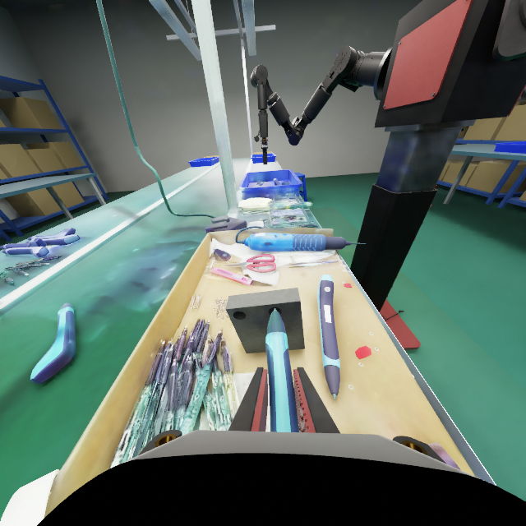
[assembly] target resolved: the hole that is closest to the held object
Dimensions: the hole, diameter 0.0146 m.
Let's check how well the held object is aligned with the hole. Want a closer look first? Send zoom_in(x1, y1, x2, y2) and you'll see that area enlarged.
zoom_in(220, 270, 320, 370)
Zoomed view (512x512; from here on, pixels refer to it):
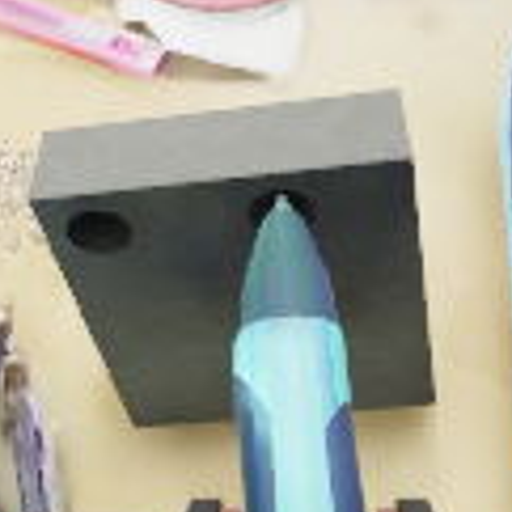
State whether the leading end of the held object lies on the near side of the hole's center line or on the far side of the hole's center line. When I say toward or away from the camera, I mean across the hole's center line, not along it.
Near side
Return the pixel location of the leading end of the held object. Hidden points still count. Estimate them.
[281, 196]
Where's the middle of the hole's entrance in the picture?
[282, 213]
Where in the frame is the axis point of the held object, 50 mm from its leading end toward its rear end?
[291, 456]
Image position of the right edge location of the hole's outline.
[316, 212]
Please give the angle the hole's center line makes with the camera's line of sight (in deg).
51 deg
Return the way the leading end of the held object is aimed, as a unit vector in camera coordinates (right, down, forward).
[0.02, -0.64, 0.77]
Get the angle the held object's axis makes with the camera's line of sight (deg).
54 deg
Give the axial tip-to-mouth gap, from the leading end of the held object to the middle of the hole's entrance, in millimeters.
3.8 mm
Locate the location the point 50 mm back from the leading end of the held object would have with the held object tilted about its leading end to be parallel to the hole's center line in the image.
[292, 445]
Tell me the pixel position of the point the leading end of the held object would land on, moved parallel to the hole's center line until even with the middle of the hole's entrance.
[280, 182]
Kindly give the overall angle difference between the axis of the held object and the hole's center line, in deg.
4 deg
